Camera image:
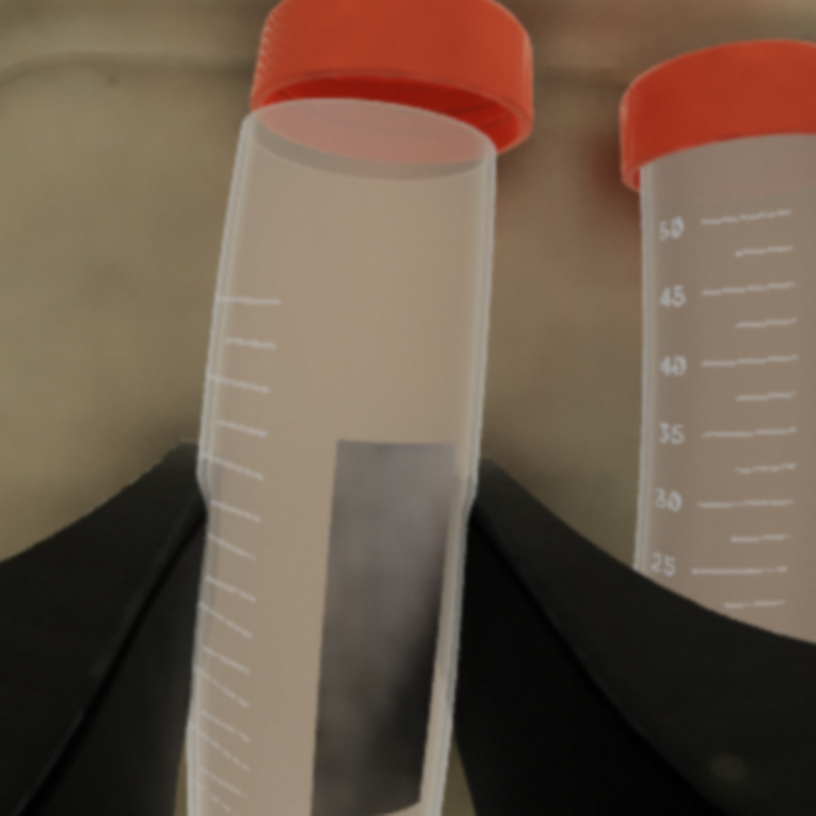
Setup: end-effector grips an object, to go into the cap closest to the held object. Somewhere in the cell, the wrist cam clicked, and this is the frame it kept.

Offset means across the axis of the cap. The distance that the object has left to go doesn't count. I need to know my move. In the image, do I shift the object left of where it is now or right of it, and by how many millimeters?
Right of it, 2.4 mm
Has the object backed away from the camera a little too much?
No
